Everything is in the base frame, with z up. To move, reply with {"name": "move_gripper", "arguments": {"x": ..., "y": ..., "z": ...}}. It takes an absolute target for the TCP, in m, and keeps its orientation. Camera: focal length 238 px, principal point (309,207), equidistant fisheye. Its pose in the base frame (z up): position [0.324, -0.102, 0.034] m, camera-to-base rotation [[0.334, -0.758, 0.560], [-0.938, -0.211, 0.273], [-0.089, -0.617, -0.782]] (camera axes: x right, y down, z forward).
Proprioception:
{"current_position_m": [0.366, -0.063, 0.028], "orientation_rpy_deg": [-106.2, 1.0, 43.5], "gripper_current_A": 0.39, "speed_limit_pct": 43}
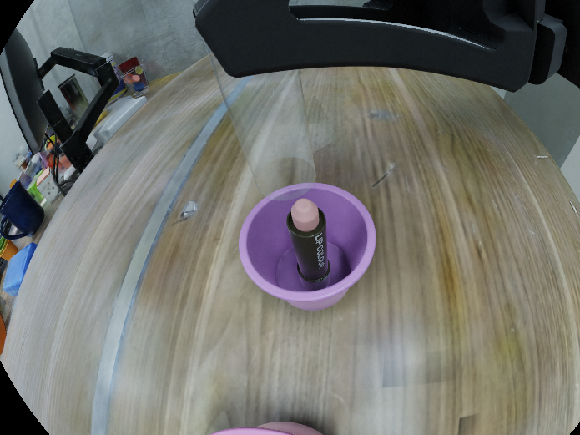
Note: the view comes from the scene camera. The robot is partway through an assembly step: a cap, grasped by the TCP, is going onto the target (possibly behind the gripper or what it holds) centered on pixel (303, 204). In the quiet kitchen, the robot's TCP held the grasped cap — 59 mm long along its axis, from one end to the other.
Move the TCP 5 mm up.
{"name": "move_gripper", "arguments": {"x": 0.366, "y": -0.063, "z": 0.033}}
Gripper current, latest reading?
0.39 A
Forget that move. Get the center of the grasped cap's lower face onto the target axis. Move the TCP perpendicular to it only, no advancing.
{"name": "move_gripper", "arguments": {"x": 0.366, "y": -0.067, "z": 0.028}}
